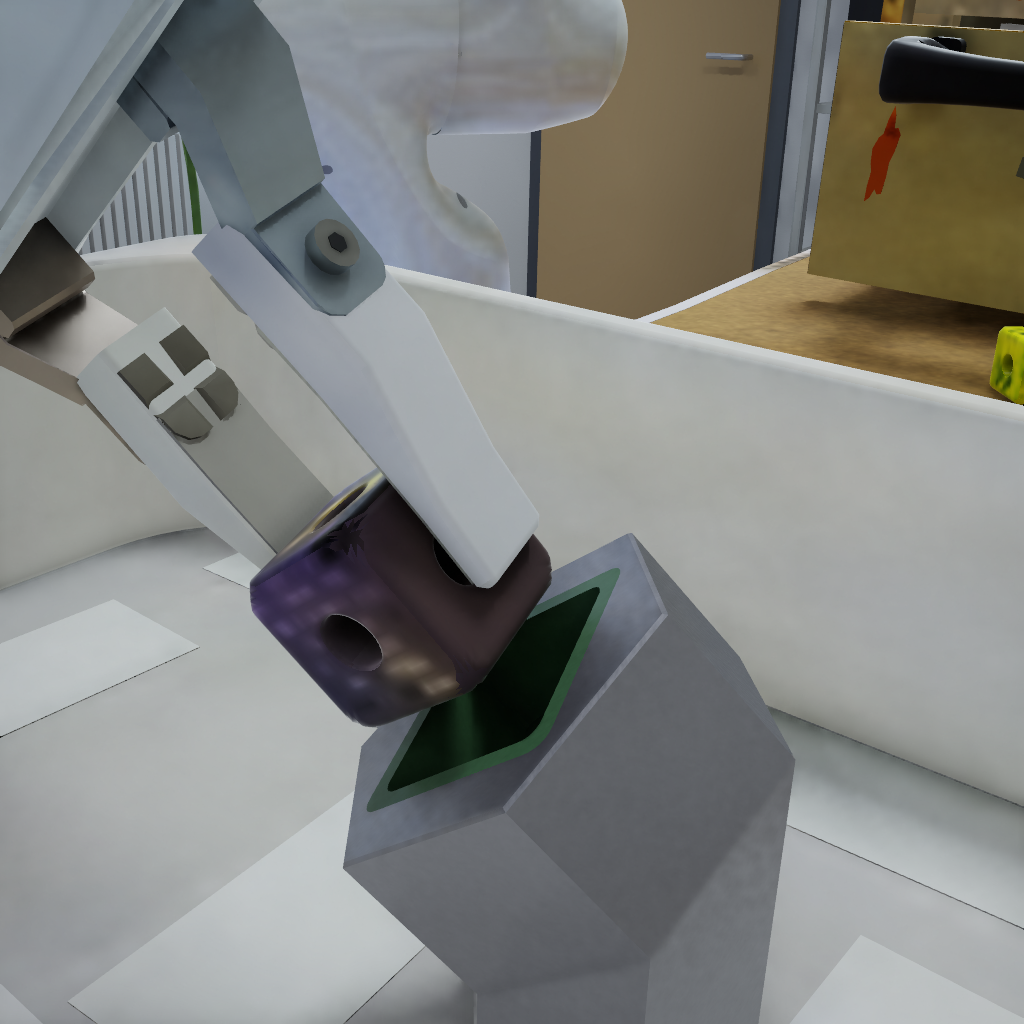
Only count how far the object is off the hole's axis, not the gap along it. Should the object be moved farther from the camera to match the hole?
No
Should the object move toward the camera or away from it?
toward
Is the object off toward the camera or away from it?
away
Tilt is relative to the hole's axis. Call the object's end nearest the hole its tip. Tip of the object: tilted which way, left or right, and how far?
3° to the left
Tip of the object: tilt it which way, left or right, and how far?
3° to the right
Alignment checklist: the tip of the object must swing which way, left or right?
right
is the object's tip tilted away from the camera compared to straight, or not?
no
